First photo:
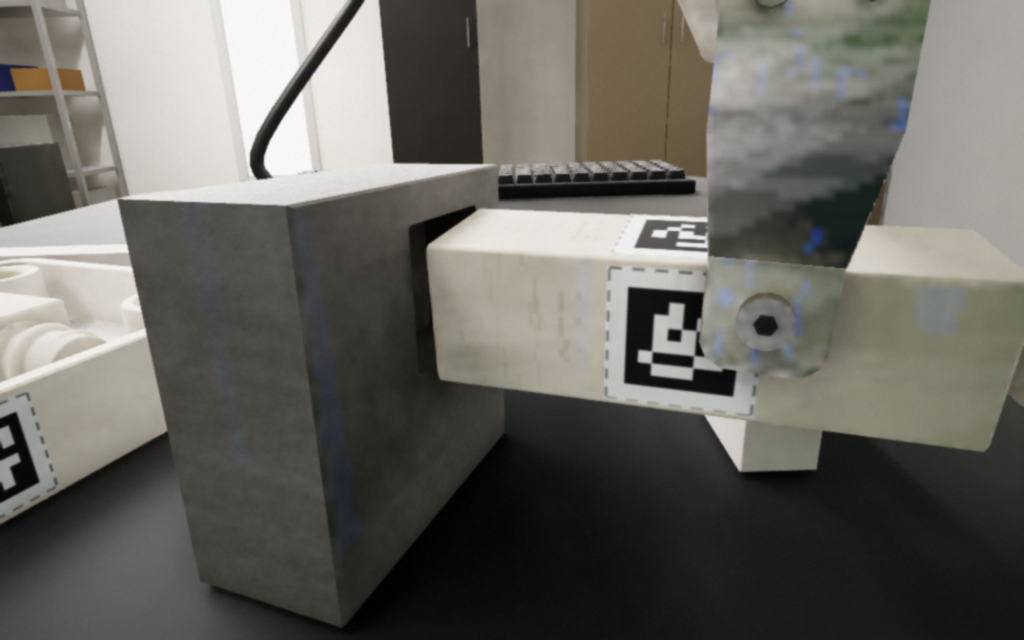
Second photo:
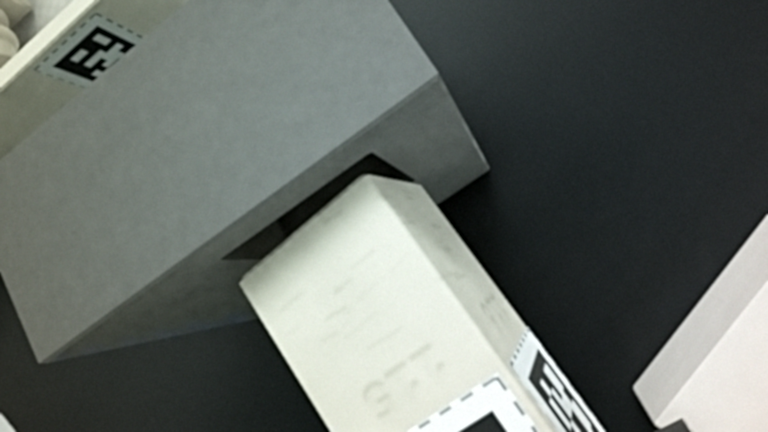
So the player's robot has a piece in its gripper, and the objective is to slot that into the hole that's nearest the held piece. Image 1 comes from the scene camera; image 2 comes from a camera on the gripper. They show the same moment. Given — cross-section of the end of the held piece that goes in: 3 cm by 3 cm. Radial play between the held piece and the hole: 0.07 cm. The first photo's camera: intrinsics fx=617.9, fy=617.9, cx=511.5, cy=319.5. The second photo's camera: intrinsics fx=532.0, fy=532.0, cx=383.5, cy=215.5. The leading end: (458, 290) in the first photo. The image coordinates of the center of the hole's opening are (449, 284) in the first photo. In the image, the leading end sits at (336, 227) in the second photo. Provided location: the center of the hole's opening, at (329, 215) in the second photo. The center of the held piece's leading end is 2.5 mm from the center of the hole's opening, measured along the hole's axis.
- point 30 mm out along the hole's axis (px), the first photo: (578, 295)
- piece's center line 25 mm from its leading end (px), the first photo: (568, 299)
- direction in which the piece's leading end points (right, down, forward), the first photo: [-0.95, -0.09, 0.29]
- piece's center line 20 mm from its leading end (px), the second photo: (397, 315)
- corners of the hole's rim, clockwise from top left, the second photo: (218, 259), (371, 151), (415, 180), (299, 259)
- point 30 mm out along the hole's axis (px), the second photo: (412, 356)
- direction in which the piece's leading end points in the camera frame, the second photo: [-0.57, -0.80, 0.21]
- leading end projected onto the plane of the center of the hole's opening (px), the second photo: (330, 216)
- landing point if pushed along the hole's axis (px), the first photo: (448, 289)
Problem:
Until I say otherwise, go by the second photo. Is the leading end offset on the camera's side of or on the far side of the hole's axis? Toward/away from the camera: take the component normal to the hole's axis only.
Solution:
far side
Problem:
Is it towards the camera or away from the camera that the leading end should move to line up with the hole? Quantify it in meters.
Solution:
0.0011 m towards
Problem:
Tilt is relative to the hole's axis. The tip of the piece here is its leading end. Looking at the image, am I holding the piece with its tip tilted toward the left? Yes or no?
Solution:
Yes
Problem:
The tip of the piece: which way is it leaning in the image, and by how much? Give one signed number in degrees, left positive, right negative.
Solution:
4°
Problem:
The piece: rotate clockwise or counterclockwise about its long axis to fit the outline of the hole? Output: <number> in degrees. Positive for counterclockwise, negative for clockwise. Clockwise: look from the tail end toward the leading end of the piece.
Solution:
-6
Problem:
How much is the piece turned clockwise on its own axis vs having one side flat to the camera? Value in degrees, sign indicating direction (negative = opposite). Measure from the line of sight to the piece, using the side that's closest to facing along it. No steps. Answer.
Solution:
-21
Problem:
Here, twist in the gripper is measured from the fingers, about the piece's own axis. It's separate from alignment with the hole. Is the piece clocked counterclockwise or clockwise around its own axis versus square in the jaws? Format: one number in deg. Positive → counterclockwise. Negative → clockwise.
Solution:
6
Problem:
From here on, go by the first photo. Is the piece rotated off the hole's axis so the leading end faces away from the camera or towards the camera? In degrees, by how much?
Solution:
4° towards
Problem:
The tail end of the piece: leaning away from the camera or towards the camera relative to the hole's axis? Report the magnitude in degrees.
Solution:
4° away
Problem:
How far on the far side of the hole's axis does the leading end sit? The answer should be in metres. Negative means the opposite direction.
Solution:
0.0001
